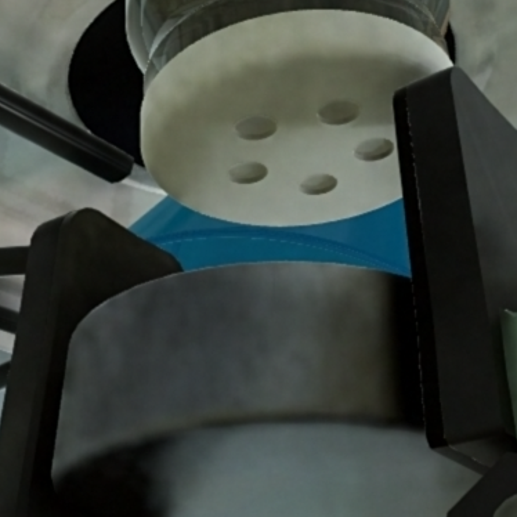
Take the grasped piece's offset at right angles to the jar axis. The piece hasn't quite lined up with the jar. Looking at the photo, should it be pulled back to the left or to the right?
It should be pulled back to the right.

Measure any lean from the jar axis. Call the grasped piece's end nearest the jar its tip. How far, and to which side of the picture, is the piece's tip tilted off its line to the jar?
5.4° to the right
